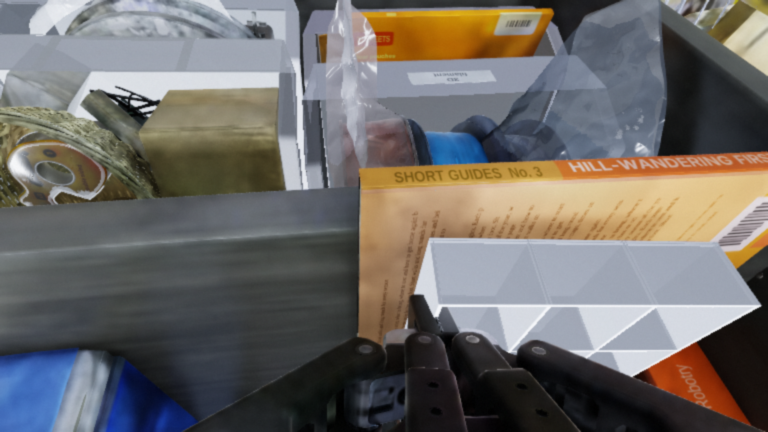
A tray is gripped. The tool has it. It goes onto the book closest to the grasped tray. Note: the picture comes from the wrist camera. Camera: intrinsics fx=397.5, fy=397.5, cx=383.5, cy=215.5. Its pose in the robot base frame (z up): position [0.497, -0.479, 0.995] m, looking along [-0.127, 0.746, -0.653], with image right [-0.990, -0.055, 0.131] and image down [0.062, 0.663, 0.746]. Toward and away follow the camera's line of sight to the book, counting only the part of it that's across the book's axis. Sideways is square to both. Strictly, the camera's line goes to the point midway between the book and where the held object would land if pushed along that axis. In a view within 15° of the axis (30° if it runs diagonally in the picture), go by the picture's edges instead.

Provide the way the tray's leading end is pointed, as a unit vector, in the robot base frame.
[-0.10, -0.06, -0.99]

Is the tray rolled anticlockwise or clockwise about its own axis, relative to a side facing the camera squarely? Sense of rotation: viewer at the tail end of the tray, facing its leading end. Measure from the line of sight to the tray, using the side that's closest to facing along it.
Clockwise

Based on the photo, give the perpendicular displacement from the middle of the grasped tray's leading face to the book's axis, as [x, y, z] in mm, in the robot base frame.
[-22.5, 4.5, 0.0]

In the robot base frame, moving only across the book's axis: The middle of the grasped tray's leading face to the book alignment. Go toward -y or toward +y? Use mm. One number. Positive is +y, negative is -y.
4

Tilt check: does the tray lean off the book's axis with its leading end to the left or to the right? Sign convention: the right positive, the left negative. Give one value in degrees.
6

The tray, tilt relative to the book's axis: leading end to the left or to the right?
Right

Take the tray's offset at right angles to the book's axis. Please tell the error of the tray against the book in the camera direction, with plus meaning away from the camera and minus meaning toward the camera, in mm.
-16 mm

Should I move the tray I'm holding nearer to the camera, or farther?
I should move it farther.

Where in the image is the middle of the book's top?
(565, 277)

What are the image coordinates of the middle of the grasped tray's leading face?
(534, 293)

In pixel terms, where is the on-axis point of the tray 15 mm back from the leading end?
(543, 322)

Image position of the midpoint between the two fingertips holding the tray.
(423, 316)

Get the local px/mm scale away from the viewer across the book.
0.9

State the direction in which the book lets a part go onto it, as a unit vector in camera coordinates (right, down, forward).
[-0.13, -0.75, 0.65]

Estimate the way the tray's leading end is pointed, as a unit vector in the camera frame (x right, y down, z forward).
[-0.03, -0.78, 0.62]

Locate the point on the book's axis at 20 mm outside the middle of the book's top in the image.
(583, 312)

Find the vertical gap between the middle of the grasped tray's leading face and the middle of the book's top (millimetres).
10

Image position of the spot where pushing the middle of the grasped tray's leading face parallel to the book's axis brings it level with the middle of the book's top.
(527, 275)

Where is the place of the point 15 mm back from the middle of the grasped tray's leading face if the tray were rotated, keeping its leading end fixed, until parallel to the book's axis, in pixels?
(547, 321)
